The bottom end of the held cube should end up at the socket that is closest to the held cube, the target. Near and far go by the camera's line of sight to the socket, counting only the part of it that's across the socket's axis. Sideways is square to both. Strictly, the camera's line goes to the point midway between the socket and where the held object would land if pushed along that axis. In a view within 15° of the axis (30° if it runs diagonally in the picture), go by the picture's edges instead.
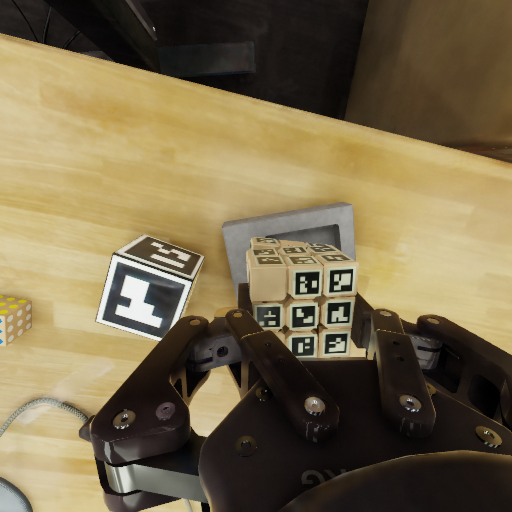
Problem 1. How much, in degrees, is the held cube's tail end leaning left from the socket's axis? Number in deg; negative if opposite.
-1
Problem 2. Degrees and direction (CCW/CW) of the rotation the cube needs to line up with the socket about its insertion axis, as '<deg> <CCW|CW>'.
15 CCW
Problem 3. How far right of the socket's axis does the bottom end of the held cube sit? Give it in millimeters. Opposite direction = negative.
-18.2
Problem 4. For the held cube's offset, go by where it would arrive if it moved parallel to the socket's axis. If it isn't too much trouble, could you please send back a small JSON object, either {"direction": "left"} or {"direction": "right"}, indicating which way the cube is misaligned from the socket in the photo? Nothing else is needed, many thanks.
{"direction": "left"}
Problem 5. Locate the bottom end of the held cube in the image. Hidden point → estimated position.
(285, 277)
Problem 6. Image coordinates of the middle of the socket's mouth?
(305, 265)
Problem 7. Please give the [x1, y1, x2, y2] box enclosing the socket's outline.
[264, 223, 344, 303]
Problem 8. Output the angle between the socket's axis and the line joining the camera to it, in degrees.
23°
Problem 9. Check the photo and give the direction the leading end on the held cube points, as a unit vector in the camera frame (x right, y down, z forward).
[-0.04, -0.29, 0.96]
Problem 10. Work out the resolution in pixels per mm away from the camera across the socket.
1.1
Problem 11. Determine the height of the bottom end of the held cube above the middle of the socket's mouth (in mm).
25.7 mm
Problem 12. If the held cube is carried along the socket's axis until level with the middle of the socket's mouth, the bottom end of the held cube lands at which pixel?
(281, 265)
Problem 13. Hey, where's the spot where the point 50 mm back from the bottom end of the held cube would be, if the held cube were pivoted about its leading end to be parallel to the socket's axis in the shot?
(298, 311)
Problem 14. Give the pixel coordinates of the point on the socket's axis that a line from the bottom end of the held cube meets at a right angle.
(313, 276)
